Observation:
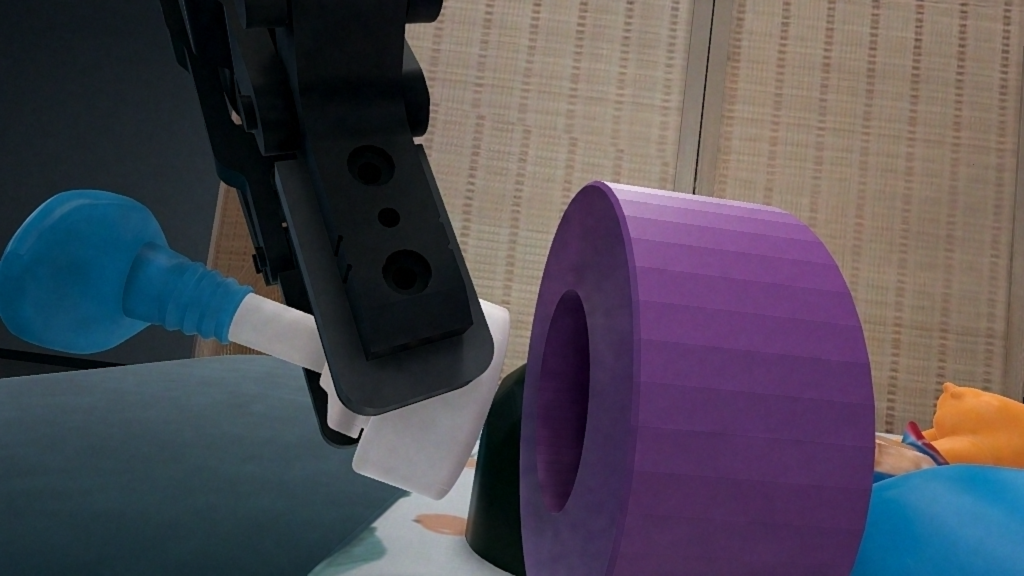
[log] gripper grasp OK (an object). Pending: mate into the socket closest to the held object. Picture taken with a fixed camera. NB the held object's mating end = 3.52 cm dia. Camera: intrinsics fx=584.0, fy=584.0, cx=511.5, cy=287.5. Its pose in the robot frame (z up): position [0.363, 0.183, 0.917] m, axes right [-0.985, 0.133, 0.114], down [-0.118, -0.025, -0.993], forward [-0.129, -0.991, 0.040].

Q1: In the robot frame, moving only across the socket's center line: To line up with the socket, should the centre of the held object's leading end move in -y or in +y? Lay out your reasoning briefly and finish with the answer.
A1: Move down in the image ≈ -2.1 mm, along [0.00, 0.15, -0.99]
Move away from the camera ≈ -6.5 mm, along [0.00, -0.99, -0.15]
y: -2.1 × 0.15 + -6.5 × -0.99 = 6.1 mm
=> +y
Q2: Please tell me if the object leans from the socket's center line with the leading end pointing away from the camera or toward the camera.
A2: Away
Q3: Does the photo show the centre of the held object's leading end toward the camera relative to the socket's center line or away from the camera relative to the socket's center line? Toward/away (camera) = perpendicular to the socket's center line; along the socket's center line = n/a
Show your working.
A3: Leading end at [472, 401], socket at [558, 396]
Gap along the axis ≈ 14.2 mm
Pushed straight in, it lands at [549, 408]
Its miss has a component of 8.0 px away from the camera
Scale that way ≈ 1.24 px/mm
Offset = 8.0 / 1.24 = 6.5 mm
=> Away
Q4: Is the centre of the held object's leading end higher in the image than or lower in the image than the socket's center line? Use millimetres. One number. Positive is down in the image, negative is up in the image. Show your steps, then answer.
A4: Leading end at [472, 401], socket at [558, 396]
Gap along the axis ≈ 14.2 mm
Pushed straight in, it lands at [549, 408]
Its miss has a component of 12.1 px down in the image
Scale that way ≈ 5.77 px/mm
Offset = 12.1 / 5.77 = 2.1 mm
=> 2.1
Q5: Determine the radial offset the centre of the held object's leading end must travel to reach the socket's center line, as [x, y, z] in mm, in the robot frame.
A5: [0.0, 6.1, 3.0]
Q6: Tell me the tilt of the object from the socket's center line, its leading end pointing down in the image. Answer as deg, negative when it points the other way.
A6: 14
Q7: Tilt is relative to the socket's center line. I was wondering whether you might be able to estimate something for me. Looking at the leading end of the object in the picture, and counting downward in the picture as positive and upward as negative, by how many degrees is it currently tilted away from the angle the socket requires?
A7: +14°
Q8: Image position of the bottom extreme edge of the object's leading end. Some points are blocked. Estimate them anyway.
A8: [437, 500]
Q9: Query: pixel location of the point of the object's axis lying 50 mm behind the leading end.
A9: [189, 298]
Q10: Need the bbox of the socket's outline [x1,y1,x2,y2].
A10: [536, 289, 589, 513]
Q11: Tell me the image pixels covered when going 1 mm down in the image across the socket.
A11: 5.9
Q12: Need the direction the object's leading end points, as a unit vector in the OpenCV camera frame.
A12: [0.91, 0.37, 0.17]
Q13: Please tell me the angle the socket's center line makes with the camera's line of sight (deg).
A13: 77 degrees
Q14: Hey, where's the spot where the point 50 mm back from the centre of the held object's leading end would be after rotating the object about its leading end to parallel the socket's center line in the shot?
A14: [175, 373]
